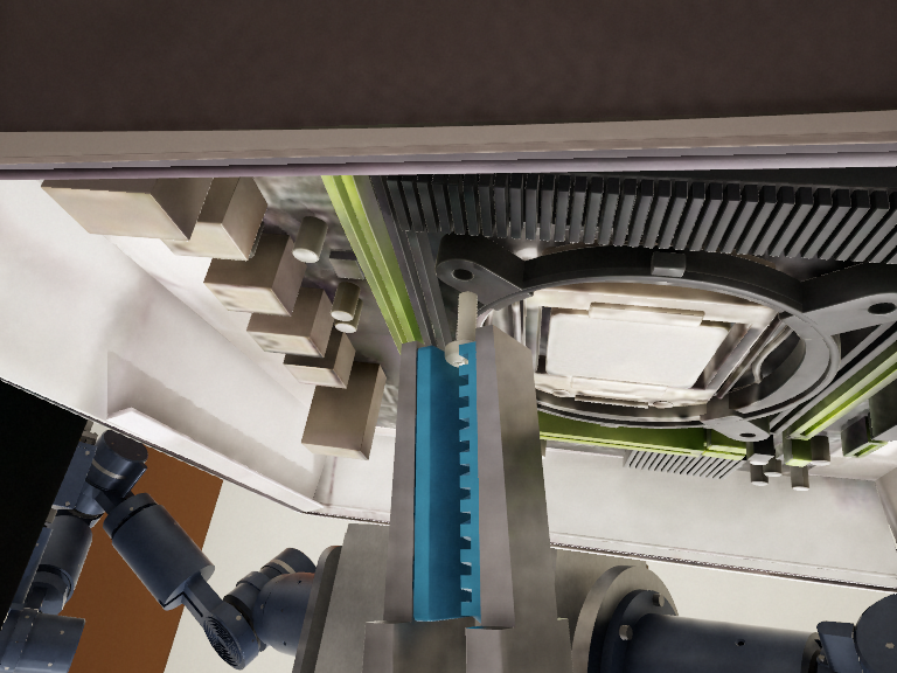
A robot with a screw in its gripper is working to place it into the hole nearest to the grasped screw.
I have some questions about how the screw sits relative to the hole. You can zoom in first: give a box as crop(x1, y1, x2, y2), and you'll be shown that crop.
crop(390, 250, 560, 420)
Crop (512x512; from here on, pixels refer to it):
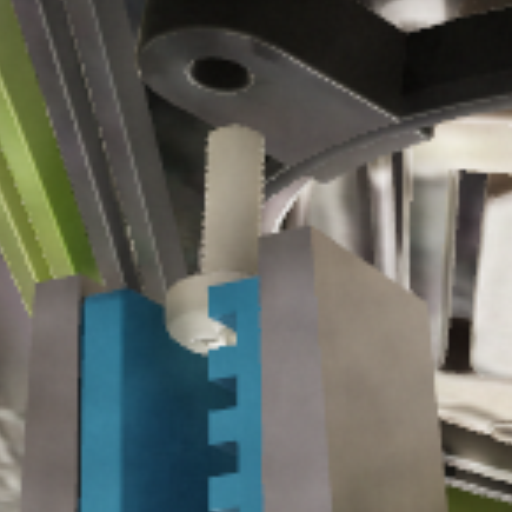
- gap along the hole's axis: 3.3 mm
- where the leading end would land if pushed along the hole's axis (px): [243, 93]
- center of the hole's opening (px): [219, 76]
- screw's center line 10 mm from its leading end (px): [231, 268]
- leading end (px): [236, 134]
